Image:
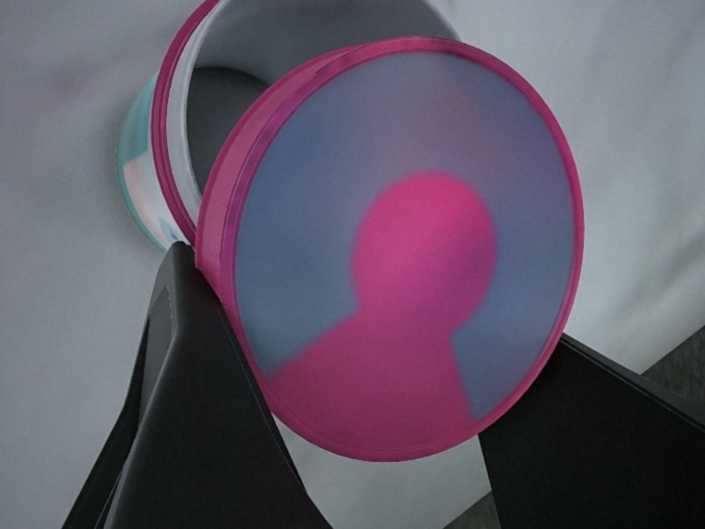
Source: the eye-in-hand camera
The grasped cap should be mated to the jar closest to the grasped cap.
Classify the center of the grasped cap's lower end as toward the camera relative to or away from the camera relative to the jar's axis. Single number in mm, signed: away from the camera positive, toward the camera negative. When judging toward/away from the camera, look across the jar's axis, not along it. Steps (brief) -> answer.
Leading end at (391, 249), jar at (355, 134)
Gap along the axis ≈ 10.4 mm
Pushed straight on, it lands at (364, 247)
Its miss has a component of 0.5 px away from the camera
Scale that way ≈ 4.38 px/mm
Offset = 0.5 / 4.38 = 0.1 mm
Answer: 0.1
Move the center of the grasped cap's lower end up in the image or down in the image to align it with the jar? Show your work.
Leading end at (391, 249), jar at (355, 134)
Gap along the axis ≈ 10.4 mm
Pushed straight on, it lands at (364, 247)
Its miss has a component of 113.0 px down in the image
Scale that way ≈ 5.04 px/mm
Offset = 113.0 / 5.04 = 22.4 mm
Answer: up
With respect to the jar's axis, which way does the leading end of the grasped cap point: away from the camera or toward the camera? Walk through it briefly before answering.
Leading end at (391, 249)
10 mm back along its center line: (421, 257)
If it were straight, that would be at (422, 252)
The difference has a component of 1.5 px toward the camera
At about 4.84 px/mm, that's 1.5 / 4.84 = 0.3 mm
Its tail end leans asin(0.3 / 10) = 2° that way, so its leading end points away from the camera
Answer: away
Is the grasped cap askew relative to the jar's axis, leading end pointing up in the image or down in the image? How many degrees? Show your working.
Leading end at (391, 249)
10 mm back along its center line: (421, 257)
If it were straight, that would be at (422, 252)
The difference has a component of 5.2 px down in the image
At about 5.77 px/mm, that's 5.2 / 5.77 = 0.9 mm
Its tail end leans asin(0.9 / 10) = 5° that way, so its leading end points up in the image
Answer: up, 5°
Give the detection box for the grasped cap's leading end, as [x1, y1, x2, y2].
[195, 43, 540, 437]
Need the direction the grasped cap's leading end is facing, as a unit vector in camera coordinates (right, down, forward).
[-0.45, -0.16, 0.88]
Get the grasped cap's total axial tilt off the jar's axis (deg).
5°
